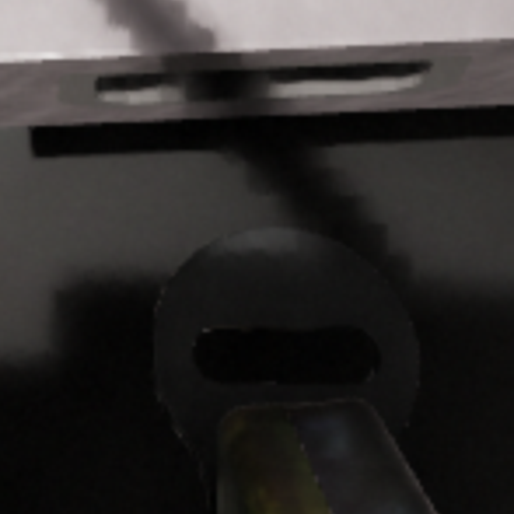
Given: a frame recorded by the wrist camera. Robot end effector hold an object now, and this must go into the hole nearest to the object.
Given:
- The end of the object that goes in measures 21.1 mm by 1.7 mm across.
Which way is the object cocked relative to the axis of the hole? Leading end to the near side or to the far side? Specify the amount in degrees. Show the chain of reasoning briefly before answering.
If it were straight, the object would be seen about 73° from end-on
It's seen about 73° from end-on
Its back end leans 73 - 73 = 0°
Answer: 0°
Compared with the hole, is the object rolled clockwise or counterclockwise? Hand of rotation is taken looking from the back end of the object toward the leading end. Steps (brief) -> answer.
Across its leading end, its midline runs from (207, 225) to (338, 227)
Matched to the hole, that would run from (205, 228) to (340, 224)
So it's rolled about 8° clockwise
Answer: Clockwise
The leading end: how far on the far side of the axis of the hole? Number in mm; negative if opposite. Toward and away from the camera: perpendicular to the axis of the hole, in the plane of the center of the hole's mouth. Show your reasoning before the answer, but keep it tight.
Leading end at (273, 226), hole at (259, 83)
Gap along the axis ≈ 11.2 mm
Pushed straight in, it lands at (261, 93)
Its miss has a component of 10.2 px to the far side
Scale that way ≈ 4.26 px/mm
Offset = 10.2 / 4.26 = 2.4 mm
Answer: 2.4
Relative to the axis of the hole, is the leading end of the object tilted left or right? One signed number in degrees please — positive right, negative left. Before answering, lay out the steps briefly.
Leading end at (273, 226)
10 mm back along its center line: (282, 349)
If it were straight, that would be at (283, 349)
The difference has a component of 1.1 px left
At about 13.1 px/mm, that's 1.1 / 13.1 = 0.1 mm
Its back end leans asin(0.1 / 10) = 1° that way, so its leading end points right
Answer: 1
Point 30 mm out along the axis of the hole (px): (291, 454)
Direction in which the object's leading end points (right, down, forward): [-0.01, -0.95, 0.30]
